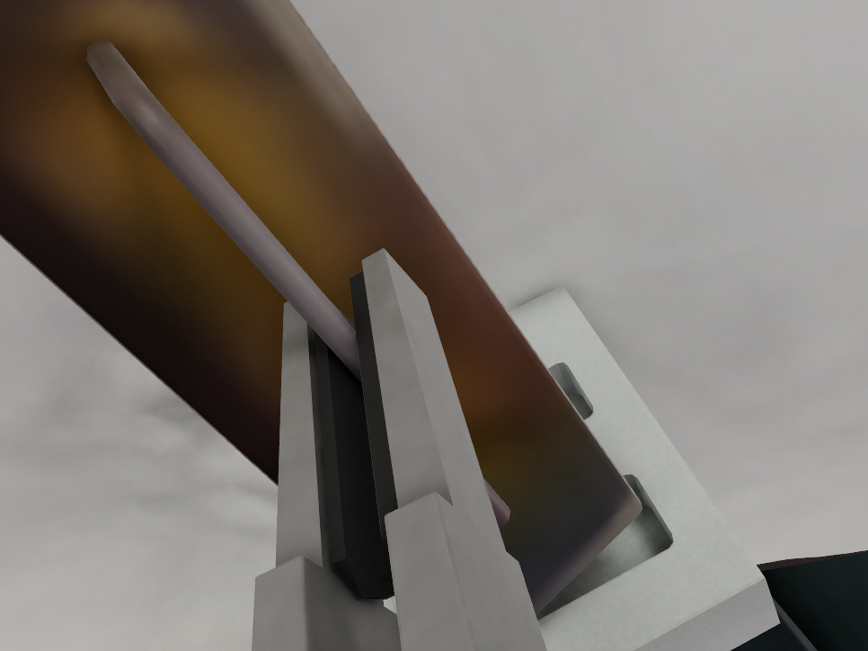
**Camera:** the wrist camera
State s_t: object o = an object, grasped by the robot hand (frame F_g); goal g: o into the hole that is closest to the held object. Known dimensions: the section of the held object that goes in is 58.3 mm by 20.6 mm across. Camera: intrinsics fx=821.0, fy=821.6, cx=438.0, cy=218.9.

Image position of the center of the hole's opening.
[555, 559]
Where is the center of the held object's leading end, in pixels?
[545, 563]
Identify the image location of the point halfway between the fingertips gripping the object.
[357, 304]
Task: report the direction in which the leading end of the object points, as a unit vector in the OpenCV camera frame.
[0.49, 0.70, 0.51]
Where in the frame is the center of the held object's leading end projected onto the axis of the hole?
[543, 541]
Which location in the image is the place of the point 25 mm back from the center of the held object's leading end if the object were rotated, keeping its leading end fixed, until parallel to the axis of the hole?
[514, 518]
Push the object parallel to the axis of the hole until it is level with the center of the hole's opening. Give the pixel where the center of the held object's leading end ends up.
[558, 582]
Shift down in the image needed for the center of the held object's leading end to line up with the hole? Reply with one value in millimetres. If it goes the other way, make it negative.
-6.3
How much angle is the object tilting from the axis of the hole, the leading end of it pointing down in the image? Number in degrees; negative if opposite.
4
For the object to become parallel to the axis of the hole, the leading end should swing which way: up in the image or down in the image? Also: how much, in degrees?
4° up
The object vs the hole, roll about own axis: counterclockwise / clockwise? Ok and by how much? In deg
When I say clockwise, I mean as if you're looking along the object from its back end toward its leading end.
14° counterclockwise
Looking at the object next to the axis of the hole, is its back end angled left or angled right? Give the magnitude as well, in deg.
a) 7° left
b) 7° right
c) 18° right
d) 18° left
a
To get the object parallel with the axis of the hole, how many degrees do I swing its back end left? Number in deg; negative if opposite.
-7
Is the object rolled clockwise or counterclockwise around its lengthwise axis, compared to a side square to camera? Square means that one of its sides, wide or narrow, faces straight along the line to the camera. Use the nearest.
Clockwise
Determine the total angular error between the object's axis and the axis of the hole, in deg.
8
